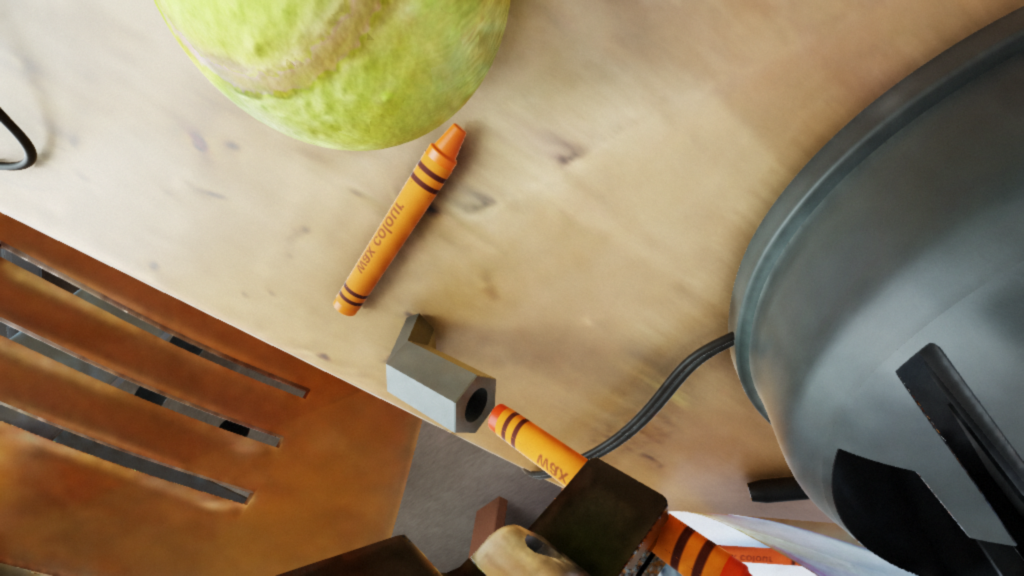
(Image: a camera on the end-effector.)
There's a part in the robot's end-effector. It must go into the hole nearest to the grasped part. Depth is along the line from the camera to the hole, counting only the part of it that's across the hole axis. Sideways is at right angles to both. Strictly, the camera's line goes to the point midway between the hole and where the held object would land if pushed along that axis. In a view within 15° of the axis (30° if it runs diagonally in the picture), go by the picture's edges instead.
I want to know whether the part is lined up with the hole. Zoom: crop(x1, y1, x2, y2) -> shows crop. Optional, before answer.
crop(450, 330, 620, 500)
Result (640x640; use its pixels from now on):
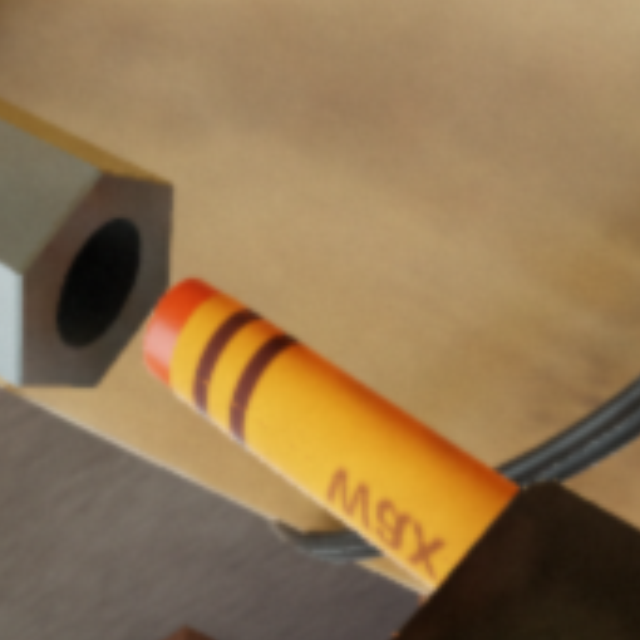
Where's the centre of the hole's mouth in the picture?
(99, 283)
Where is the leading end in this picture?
(172, 323)
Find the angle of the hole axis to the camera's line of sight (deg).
57 deg
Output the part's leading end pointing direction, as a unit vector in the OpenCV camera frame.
[-0.63, -0.22, 0.74]
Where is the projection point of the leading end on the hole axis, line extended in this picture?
(176, 325)
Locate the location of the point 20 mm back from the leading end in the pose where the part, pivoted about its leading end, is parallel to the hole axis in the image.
(369, 431)
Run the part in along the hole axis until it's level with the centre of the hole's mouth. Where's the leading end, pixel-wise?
(96, 281)
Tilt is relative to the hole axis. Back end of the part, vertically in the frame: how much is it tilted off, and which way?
5°, down
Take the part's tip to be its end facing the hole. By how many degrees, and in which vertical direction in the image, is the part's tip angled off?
5° up
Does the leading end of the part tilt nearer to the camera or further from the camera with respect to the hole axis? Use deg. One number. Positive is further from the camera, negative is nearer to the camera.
12
